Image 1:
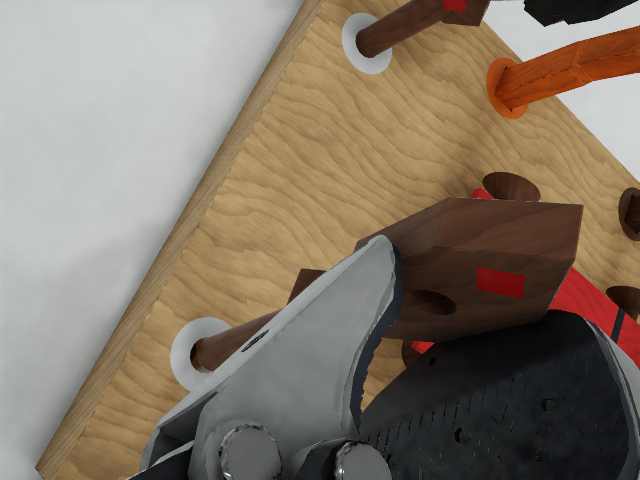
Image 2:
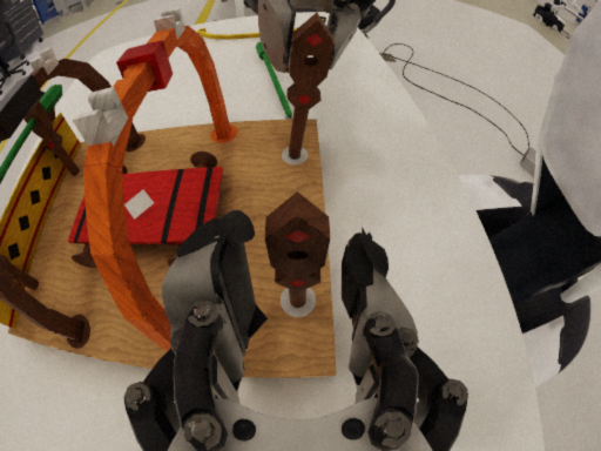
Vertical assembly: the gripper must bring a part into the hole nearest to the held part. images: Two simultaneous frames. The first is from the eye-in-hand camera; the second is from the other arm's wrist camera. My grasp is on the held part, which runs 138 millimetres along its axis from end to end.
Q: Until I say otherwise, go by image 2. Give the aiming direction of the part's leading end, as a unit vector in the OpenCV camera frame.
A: [-0.11, 0.35, 0.93]
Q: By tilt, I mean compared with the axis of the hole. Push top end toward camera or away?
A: away
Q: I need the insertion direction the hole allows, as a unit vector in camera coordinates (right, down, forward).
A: [-0.01, 0.50, 0.86]
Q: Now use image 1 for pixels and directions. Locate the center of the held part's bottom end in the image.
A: x=210, y=355
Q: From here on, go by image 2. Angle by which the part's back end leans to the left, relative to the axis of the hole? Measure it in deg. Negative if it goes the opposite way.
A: -6
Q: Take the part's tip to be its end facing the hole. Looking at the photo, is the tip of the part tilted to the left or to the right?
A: To the left.
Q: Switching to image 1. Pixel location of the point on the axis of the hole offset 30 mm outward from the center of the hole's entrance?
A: x=248, y=362
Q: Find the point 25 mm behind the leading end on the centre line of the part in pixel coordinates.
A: x=243, y=344
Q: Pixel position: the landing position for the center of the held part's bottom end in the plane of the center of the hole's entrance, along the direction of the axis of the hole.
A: x=208, y=355
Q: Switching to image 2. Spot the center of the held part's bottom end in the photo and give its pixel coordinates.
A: x=294, y=153
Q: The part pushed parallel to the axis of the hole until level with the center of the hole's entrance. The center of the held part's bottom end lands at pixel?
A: x=294, y=155
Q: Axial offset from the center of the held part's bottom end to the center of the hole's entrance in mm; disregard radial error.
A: 1.8 mm
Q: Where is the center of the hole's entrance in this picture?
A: x=294, y=154
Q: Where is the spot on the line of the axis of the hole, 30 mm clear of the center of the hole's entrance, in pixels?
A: x=294, y=130
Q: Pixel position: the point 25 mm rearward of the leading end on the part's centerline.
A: x=297, y=136
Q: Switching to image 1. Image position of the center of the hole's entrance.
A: x=207, y=355
